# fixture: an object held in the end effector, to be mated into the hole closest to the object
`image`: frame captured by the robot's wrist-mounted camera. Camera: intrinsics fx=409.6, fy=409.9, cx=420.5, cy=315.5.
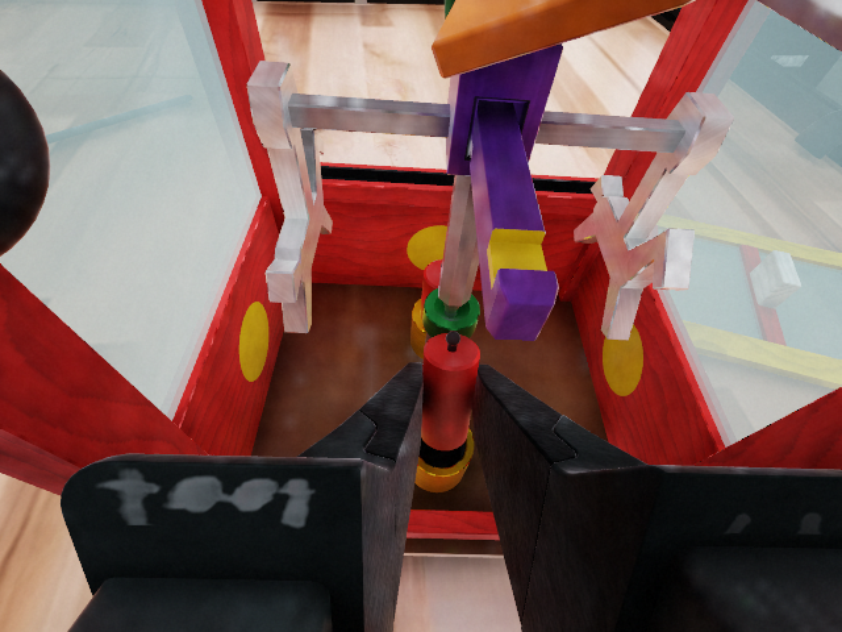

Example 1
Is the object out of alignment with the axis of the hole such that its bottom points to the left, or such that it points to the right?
Right

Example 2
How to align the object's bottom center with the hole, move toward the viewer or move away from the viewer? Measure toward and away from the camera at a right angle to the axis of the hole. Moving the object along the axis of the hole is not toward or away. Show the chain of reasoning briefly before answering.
Bottom at (443, 431), hole at (441, 441)
Gap along the axis ≈ 4.3 mm
Pushed straight in, it lands at (441, 437)
Its miss has a component of 5.0 px away from the viewer
Scale that way ≈ 3.23 px/mm
Offset = 5.0 / 3.23 = 1.5 mm
=> Toward

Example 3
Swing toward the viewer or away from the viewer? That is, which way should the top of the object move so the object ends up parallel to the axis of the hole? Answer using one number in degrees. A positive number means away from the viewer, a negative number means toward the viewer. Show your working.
If it were straight, the object would be seen about 22° from end-on
It's seen about 38° from end-on
Its top leans 38 - 22 = 16° away from the viewer, so its bottom points toward the viewer
=> -16
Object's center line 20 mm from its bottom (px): (448, 383)
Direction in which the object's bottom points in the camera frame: [-0.03, 0.80, 0.59]
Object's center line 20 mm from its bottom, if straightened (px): (451, 402)
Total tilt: 17°
